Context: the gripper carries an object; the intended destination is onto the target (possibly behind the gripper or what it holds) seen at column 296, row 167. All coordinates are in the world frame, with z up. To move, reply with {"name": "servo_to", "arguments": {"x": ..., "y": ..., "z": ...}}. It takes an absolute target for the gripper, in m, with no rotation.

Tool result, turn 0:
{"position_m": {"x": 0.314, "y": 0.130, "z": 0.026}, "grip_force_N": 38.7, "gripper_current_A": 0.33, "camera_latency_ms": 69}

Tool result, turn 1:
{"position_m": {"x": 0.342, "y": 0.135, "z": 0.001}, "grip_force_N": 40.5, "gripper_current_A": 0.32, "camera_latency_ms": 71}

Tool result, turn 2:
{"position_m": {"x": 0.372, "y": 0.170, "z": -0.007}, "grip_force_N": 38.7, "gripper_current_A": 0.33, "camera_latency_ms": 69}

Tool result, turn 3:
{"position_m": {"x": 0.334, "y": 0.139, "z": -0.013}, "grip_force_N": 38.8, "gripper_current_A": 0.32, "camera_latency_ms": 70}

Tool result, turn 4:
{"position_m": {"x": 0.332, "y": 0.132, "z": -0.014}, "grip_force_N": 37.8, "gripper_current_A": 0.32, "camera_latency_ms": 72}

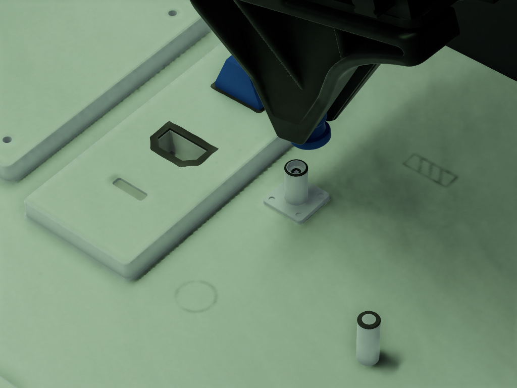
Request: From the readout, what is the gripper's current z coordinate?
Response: -0.014 m
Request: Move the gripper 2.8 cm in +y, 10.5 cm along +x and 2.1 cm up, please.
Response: {"name": "servo_to", "arguments": {"x": 0.437, "y": 0.160, "z": 0.007}}
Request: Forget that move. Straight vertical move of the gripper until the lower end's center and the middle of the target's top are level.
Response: {"name": "servo_to", "arguments": {"x": 0.332, "y": 0.132, "z": -0.023}}
